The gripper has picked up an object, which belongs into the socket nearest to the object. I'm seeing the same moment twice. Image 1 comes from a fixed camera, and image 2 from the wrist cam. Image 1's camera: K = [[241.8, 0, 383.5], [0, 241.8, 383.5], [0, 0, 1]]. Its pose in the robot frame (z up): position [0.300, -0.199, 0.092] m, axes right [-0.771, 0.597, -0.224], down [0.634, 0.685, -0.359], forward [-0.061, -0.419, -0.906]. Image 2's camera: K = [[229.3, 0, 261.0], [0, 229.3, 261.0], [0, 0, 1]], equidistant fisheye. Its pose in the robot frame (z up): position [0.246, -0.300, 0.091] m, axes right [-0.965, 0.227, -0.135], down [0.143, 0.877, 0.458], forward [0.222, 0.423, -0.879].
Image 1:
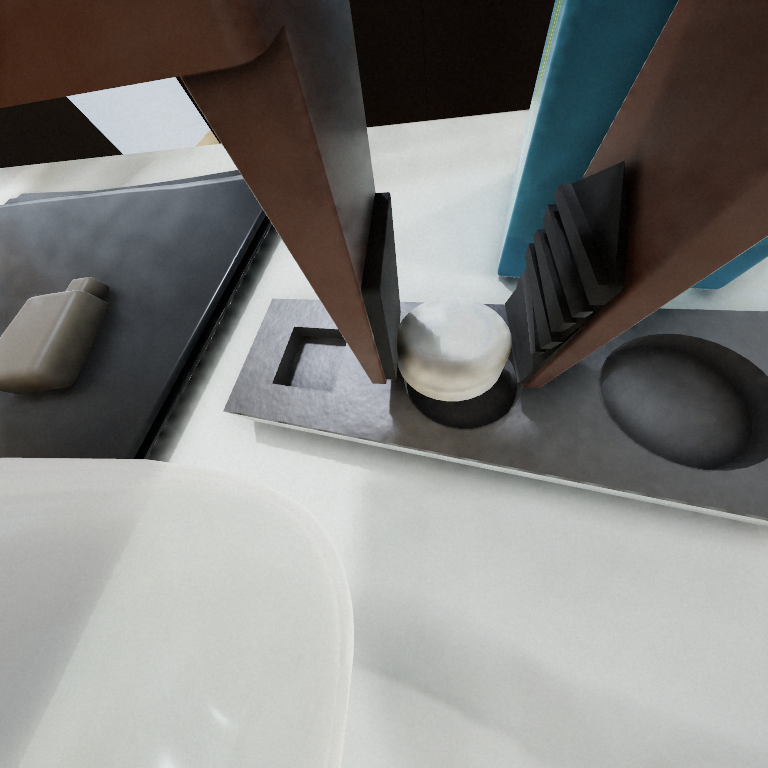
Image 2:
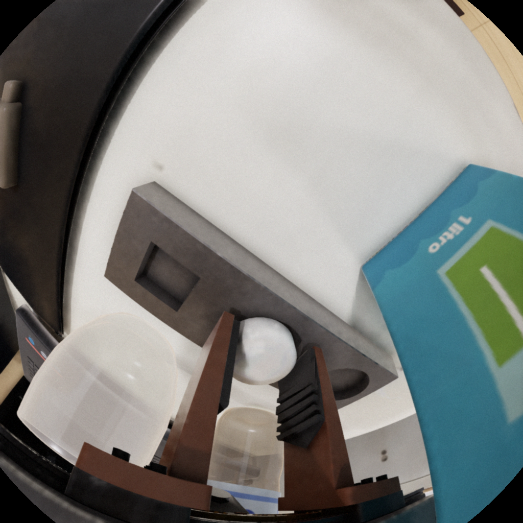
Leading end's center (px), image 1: (447, 358)
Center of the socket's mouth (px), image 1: (460, 372)
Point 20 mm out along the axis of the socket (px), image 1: (465, 339)
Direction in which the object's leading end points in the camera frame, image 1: [0.11, 0.56, 0.82]
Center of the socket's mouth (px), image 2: (263, 345)
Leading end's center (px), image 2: (258, 345)
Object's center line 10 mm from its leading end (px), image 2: (259, 360)
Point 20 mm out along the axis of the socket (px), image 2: (257, 379)
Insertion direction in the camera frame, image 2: [0.13, -0.46, 0.88]
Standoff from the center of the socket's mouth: 3.9 mm
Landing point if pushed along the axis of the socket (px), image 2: (259, 339)
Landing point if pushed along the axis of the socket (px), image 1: (447, 364)

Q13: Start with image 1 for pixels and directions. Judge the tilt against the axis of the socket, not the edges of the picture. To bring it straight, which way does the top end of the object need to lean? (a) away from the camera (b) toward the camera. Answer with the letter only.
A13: b

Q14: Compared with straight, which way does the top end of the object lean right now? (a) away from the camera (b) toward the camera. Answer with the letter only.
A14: a

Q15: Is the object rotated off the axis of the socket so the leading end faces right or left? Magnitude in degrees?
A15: 4° left

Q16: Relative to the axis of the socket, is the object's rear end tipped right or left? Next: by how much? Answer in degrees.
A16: 4° right

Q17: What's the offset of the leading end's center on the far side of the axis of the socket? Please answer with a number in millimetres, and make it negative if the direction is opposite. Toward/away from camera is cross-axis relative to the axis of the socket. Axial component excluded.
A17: 2.5

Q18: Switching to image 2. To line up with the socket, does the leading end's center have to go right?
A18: Yes

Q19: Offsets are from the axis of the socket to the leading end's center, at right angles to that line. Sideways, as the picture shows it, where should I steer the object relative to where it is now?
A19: Further right
